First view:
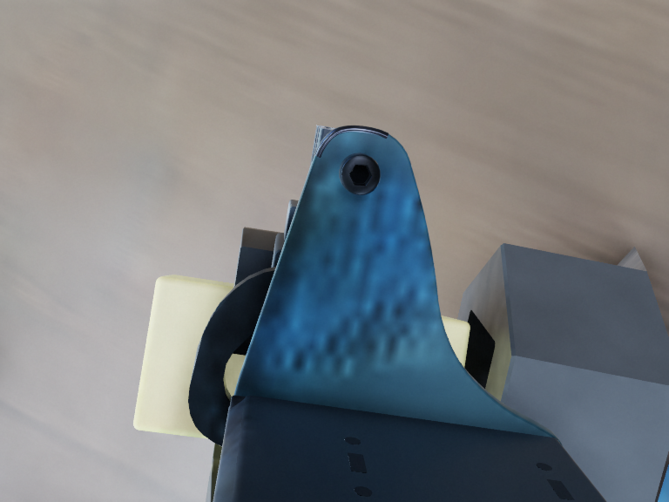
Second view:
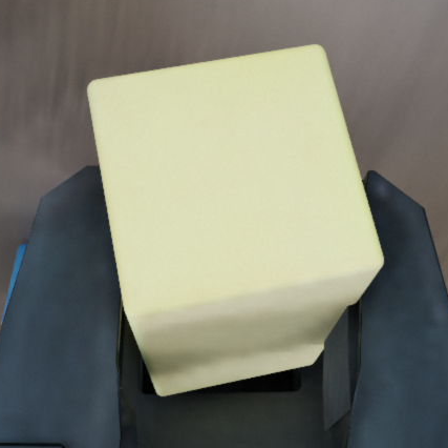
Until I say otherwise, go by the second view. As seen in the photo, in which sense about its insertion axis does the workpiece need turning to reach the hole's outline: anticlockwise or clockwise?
clockwise
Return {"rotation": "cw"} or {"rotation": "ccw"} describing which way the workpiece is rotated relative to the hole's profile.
{"rotation": "ccw"}
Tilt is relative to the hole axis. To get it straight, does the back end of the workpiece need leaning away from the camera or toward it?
Away from the camera
